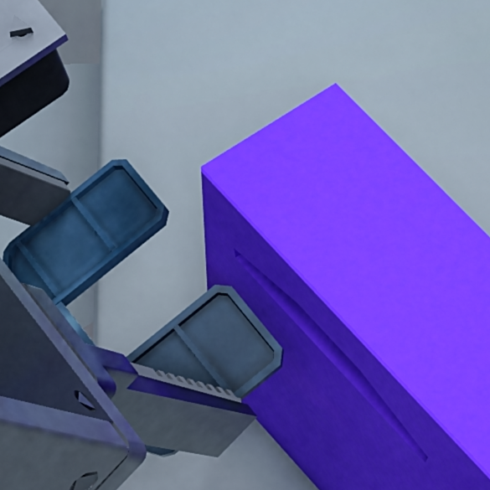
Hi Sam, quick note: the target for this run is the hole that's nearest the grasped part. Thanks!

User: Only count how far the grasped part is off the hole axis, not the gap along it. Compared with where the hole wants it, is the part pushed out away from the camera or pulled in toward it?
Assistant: Pushed out
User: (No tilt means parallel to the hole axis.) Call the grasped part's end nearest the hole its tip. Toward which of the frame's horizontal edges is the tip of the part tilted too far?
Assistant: Toward the top edge
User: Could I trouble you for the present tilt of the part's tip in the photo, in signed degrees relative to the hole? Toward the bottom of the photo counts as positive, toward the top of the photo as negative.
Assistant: -6°
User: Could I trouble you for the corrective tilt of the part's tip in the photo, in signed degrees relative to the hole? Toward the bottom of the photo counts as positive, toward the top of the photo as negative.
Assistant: +6°
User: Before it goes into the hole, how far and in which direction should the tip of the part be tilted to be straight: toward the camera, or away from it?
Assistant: 18° away from the camera
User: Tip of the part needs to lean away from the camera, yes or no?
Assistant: Yes
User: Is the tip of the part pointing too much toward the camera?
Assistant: Yes
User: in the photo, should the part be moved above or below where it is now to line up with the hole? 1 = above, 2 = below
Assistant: 2
